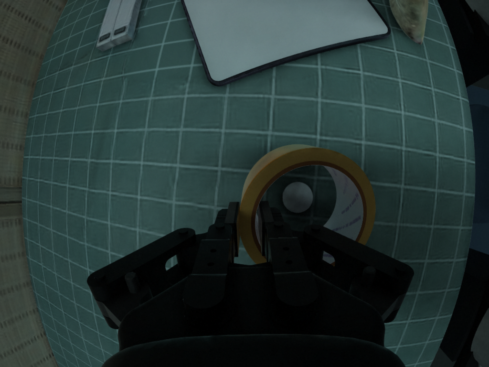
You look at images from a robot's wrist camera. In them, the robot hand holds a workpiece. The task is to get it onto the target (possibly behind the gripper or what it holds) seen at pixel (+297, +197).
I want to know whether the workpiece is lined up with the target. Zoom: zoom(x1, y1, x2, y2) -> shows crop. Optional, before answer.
zoom(150, 120, 340, 310)
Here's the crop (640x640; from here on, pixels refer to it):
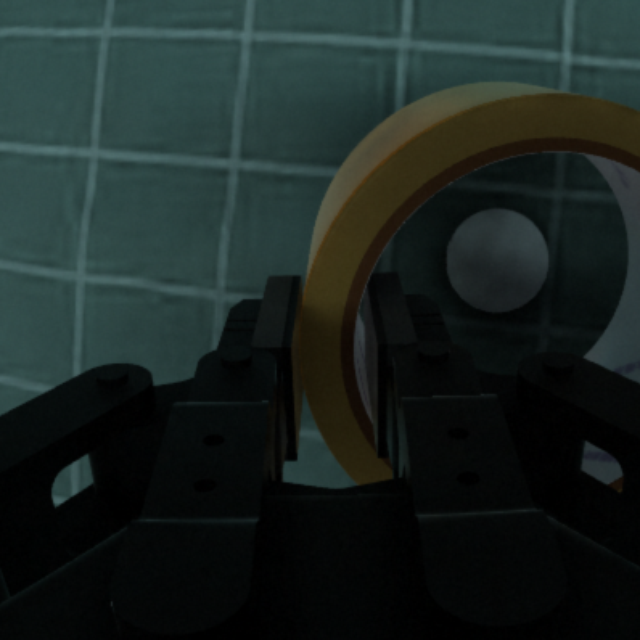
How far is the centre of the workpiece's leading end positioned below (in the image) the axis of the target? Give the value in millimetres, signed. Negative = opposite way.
1
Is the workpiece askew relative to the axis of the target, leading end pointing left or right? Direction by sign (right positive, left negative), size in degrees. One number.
-7.7
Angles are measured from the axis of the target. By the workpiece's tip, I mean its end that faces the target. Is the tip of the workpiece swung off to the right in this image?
No.
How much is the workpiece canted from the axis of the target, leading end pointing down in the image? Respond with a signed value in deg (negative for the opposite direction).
-12.6
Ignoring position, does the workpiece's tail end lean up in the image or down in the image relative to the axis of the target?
down
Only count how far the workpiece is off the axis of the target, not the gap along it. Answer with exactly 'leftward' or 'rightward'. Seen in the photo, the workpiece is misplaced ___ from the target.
leftward
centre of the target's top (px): (498, 260)
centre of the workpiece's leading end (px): (494, 267)
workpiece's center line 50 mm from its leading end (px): (541, 336)
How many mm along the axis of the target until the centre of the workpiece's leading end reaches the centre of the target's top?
Unclear from nearly end-on: roughly 6 to 29 mm. A side view would settle it.
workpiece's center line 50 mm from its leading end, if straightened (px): (509, 282)
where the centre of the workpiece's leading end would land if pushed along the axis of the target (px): (491, 264)
